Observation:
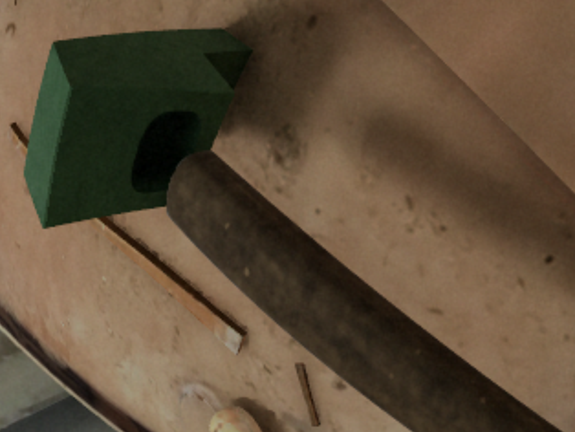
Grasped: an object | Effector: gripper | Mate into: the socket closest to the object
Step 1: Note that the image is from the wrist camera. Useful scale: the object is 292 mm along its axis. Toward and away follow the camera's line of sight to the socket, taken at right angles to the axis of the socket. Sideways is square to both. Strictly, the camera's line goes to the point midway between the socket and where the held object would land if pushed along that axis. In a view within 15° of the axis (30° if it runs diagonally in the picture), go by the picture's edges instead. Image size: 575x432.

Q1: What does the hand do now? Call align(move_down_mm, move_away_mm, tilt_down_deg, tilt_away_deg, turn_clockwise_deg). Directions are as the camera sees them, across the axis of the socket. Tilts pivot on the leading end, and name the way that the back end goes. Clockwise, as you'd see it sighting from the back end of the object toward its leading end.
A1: align(0.4, -3.6, 8, -7, 0)
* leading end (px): (185, 179)
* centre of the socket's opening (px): (165, 152)
